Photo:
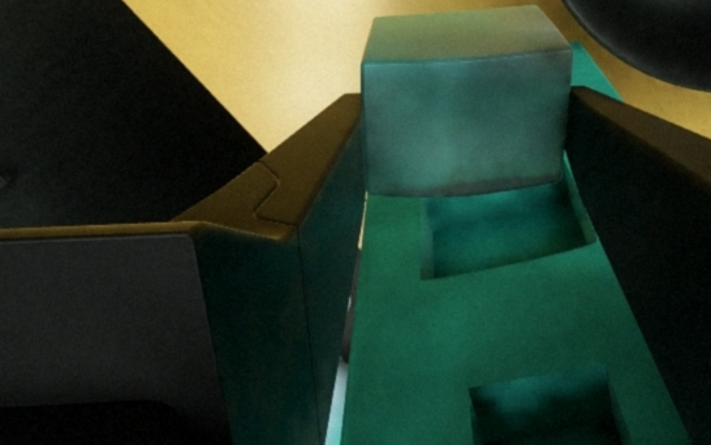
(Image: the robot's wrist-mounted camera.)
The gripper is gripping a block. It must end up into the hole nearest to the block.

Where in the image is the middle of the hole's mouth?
x=498, y=212
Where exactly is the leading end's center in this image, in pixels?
x=459, y=155
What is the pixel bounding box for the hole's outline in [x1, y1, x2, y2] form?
[418, 156, 603, 282]
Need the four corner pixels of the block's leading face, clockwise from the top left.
x=375, y=125, x=529, y=118, x=565, y=194, x=368, y=203
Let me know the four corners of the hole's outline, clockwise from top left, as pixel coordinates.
x=418, y=186, x=562, y=156, x=603, y=246, x=420, y=282
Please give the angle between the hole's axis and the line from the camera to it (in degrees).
50 deg
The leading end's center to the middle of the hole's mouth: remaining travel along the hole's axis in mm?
35 mm
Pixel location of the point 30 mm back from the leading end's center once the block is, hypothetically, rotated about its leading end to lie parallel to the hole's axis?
x=429, y=35
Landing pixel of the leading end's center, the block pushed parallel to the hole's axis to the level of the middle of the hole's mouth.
x=488, y=274
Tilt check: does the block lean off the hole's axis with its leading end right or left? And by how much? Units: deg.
left, 12 deg
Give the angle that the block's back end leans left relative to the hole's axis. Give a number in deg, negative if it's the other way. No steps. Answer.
-12
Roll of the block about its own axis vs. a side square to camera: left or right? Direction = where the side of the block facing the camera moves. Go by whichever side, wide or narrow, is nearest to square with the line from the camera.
right
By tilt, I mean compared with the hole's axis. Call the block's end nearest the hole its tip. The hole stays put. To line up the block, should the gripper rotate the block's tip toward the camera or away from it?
Rotate the tip 2° away from the camera.
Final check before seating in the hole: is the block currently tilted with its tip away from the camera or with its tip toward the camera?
It is tilted with its tip 2° toward the camera.
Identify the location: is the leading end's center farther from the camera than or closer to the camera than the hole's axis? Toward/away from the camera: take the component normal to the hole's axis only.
closer
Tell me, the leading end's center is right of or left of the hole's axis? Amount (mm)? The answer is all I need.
left, 6 mm
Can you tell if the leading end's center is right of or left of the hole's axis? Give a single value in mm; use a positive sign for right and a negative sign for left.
-6
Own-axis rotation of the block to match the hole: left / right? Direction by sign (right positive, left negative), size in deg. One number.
-1
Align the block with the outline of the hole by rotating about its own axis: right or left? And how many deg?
left, 1 deg
